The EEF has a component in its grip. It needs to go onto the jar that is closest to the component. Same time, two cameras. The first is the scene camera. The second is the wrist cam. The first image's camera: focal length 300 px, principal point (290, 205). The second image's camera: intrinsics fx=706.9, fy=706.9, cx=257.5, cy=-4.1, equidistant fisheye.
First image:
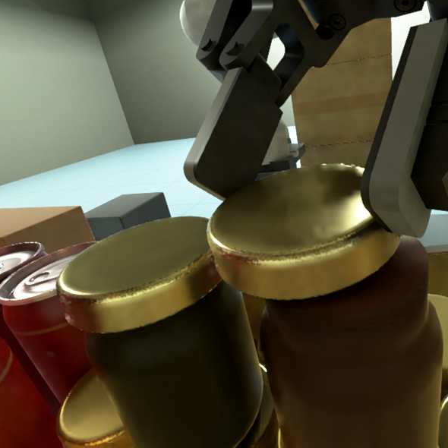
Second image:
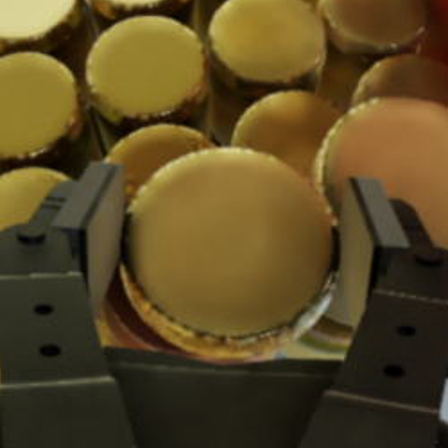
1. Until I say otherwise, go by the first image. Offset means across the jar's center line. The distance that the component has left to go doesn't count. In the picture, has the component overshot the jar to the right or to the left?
It has overshot to the left.

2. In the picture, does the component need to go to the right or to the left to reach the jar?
It needs to go to the right.

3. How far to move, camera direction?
5.5 mm toward the camera.

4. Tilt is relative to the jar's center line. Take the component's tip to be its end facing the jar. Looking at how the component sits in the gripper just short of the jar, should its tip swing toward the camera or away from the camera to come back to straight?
Its tip should swing 5° toward the camera.

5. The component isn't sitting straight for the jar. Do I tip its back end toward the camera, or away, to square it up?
Away

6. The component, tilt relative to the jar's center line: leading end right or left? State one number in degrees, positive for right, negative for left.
4

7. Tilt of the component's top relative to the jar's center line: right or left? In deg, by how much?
Left, 4°
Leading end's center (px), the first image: (305, 232)
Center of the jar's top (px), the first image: (339, 253)
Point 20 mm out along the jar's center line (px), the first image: (332, 182)
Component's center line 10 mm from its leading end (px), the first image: (297, 200)
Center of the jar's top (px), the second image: (187, 261)
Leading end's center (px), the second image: (229, 256)
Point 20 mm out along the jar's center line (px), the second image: (183, 234)
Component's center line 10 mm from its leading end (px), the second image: (230, 238)
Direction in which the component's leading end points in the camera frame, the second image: [-0.06, 0.71, 0.70]
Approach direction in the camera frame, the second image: [-0.05, 0.62, 0.78]
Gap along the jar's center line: 4.6 mm
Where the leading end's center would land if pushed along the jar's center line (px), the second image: (229, 262)
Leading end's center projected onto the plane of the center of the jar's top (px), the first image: (307, 246)

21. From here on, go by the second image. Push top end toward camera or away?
toward
